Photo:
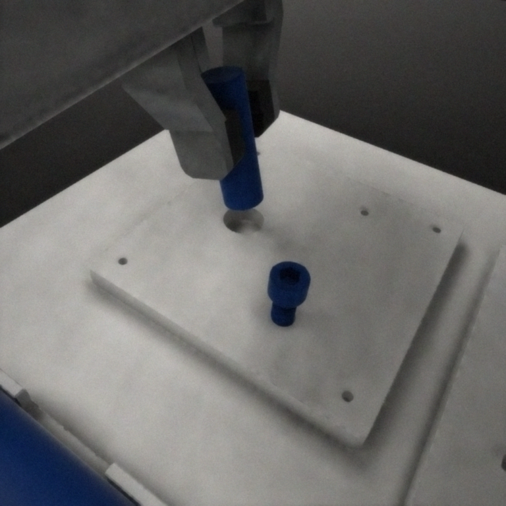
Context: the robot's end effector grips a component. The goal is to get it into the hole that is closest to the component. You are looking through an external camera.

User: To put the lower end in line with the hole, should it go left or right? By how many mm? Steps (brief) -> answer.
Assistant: Lower end at (243, 199), hole at (243, 219)
Gap along the axis ≈ 9.7 mm
Pushed straight in, it lands at (242, 218)
Its miss has a component of 1.4 px left
Scale that way ≈ 2.43 px/mm
Offset = 1.4 / 2.43 = 0.6 mm
Answer: Right, 0.6 mm
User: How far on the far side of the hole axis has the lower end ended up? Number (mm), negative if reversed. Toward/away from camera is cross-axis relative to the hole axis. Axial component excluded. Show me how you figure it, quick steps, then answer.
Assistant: Lower end at (243, 199), hole at (243, 219)
Gap along the axis ≈ 9.7 mm
Pushed straight in, it lands at (242, 218)
Its miss has a component of 1.3 px away from the camera
Scale that way ≈ 1.61 px/mm
Offset = 1.3 / 1.61 = 0.8 mm
Answer: 0.8
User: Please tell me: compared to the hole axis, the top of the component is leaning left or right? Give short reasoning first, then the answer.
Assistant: Lower end at (243, 199)
30 mm back along its center line: (230, 129)
If it were straight, that would be at (248, 132)
The difference has a component of 18.5 px left
At about 2.87 px/mm, that's 18.5 / 2.87 = 6.4 mm
Its top leans asin(6.4 / 30) = 12° that way, so its lower end points right
Answer: Left
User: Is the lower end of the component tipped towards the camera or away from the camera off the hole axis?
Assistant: Towards
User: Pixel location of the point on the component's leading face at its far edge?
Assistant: (245, 188)
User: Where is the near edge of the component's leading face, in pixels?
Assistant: (242, 211)
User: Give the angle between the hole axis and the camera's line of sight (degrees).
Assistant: 49°
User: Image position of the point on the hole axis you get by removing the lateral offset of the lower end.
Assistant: (245, 201)
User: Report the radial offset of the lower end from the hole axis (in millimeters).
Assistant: 1.0 mm
